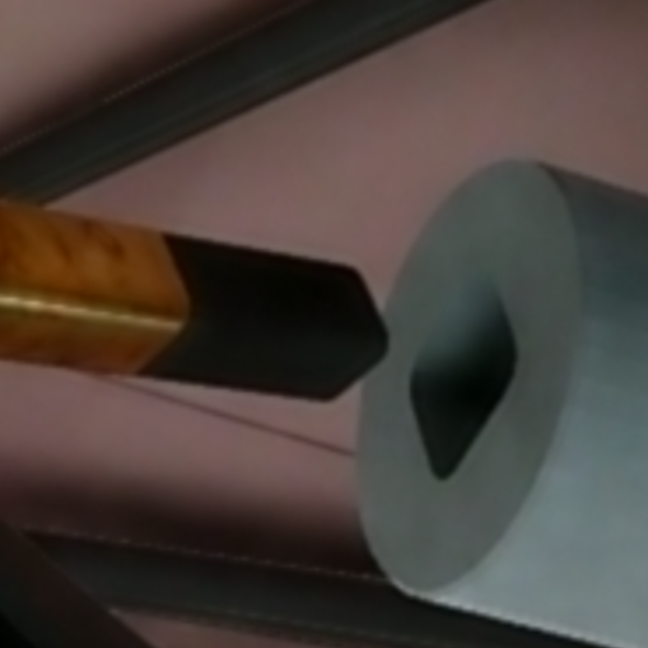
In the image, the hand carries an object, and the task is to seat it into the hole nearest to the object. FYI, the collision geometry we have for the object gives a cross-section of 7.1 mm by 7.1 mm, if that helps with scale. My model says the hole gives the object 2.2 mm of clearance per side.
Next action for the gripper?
Swing the object's tail end 5° up in the image and 24° away from the camera, pivoting on its leading end. Turn it 10° counterclockwise, as seen from its tail end. Move the object 3.1 mm away from the camera. Then slide it straight in.
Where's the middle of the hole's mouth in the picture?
[461, 371]
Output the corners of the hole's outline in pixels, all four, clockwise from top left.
[483, 248], [524, 365], [438, 497], [403, 377]
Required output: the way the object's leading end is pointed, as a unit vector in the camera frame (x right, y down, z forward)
[0.72, 0.19, 0.67]
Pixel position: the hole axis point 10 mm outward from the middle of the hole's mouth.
[323, 332]
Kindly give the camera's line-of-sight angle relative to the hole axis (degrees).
63°
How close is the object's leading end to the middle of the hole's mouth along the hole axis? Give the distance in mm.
10.0 mm
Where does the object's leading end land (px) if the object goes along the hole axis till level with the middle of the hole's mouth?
[483, 374]
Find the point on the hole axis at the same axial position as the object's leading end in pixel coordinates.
[322, 332]
